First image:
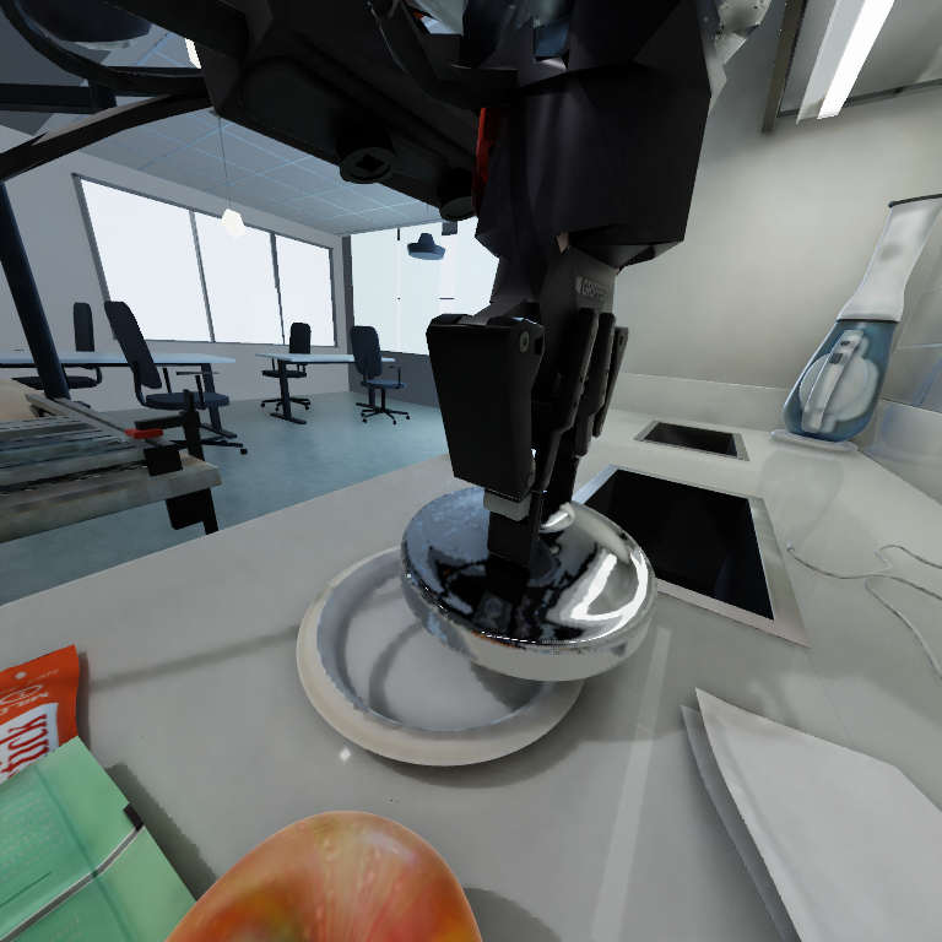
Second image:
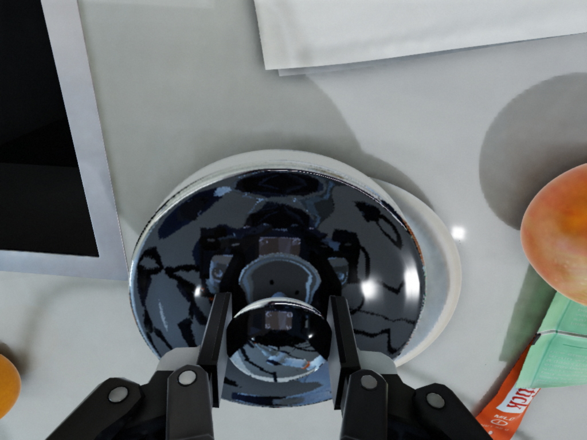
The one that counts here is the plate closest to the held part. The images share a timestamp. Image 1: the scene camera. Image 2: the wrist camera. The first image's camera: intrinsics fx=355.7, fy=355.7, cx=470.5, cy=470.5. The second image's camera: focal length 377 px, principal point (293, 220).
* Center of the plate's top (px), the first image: (449, 608)
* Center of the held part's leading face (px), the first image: (520, 568)
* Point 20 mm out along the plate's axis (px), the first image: (451, 578)
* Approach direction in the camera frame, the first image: [-0.07, 0.94, 0.34]
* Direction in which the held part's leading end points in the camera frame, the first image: [-0.09, 0.90, 0.42]
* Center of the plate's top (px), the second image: (323, 297)
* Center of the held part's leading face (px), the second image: (279, 283)
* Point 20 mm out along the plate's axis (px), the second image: (324, 322)
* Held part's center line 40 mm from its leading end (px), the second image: (278, 344)
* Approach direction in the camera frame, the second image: [0.04, -0.48, 0.87]
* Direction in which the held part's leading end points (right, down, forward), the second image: [-0.03, -0.42, 0.91]
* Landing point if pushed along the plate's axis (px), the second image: (283, 252)
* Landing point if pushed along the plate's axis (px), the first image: (515, 607)
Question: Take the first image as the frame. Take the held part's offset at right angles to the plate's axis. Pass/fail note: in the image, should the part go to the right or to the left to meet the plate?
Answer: To the left
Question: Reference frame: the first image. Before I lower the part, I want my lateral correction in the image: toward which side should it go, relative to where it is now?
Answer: The left.
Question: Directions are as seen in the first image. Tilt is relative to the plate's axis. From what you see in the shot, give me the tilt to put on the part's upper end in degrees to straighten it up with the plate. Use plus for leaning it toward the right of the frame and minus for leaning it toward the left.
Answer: -2°
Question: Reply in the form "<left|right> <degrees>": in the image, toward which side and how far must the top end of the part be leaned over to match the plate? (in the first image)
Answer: left 2
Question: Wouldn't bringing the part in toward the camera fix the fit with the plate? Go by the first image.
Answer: Yes
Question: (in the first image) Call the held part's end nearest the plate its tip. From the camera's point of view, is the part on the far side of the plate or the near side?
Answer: The far side
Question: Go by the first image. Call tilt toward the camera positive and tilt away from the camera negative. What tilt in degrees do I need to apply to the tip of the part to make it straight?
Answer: +5°
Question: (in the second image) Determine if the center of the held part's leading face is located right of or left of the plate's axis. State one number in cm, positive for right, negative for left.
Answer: -2.28
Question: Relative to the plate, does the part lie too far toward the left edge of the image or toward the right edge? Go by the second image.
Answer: It lies too far toward the left edge.
